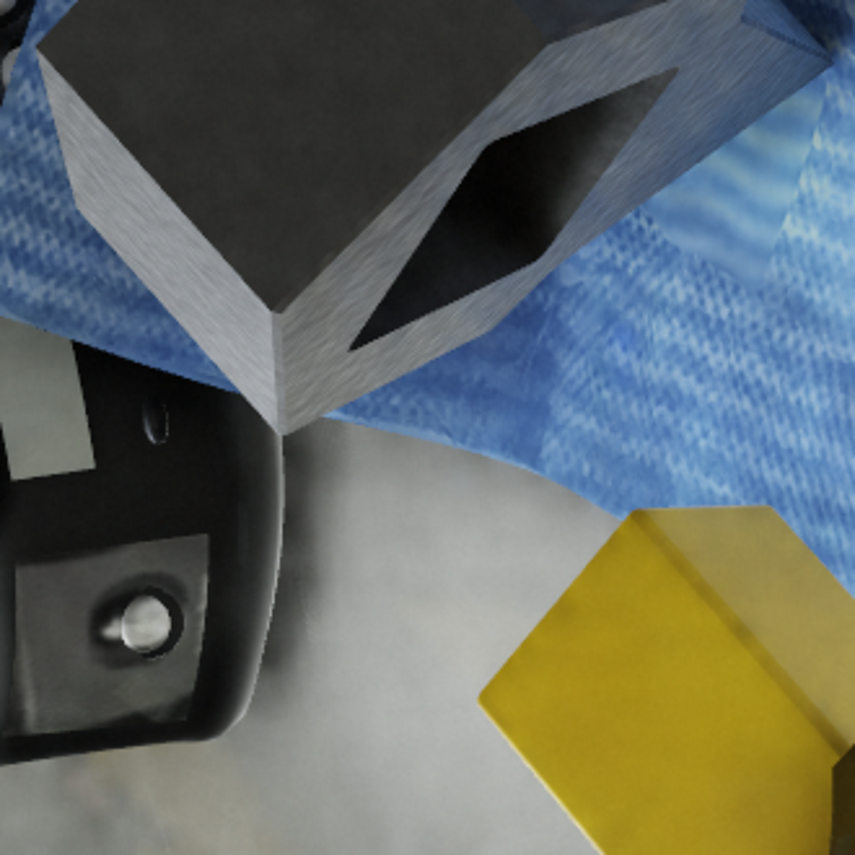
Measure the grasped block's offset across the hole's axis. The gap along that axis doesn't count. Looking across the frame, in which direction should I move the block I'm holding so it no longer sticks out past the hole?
To the right.
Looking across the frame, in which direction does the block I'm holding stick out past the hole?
To the left.
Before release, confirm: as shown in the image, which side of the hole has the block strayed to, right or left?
Left
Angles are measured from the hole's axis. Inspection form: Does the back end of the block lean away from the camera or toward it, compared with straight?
The back end leans 13.9° toward the camera.
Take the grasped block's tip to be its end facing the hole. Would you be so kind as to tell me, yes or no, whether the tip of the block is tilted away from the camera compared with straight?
Yes
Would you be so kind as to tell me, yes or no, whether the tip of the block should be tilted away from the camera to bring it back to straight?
No
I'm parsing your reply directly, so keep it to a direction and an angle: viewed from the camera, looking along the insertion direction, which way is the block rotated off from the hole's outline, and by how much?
clockwise 19.3°
